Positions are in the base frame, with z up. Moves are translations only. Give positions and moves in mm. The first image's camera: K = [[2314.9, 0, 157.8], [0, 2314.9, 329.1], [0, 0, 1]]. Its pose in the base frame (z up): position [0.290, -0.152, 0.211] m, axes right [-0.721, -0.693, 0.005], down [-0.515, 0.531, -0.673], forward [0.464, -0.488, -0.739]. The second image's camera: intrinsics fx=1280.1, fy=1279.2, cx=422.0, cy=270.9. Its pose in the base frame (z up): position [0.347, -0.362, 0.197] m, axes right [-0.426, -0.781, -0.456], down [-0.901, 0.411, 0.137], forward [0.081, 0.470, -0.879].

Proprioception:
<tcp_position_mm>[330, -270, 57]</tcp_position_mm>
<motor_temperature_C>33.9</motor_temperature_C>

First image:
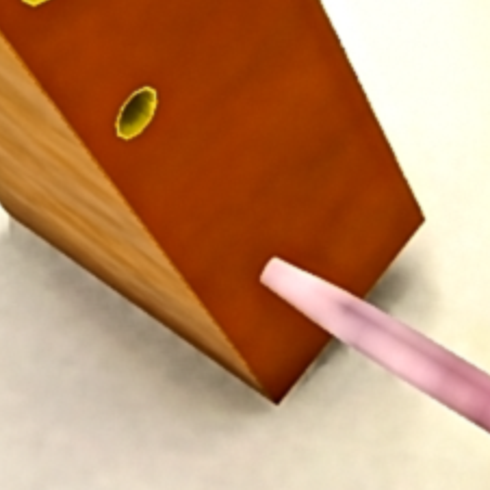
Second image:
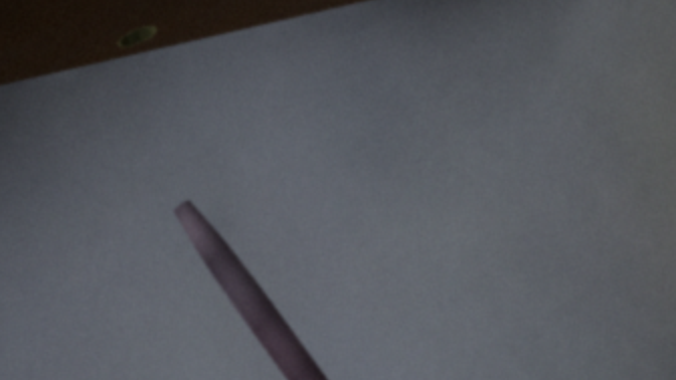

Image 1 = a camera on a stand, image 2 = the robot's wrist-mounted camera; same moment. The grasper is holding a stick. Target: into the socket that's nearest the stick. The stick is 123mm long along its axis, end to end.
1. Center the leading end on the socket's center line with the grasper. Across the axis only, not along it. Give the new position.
[330, -276, 58]

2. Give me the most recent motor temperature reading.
33.9 C

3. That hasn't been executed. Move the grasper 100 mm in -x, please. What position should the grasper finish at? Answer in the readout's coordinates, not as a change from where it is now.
[230, -270, 57]
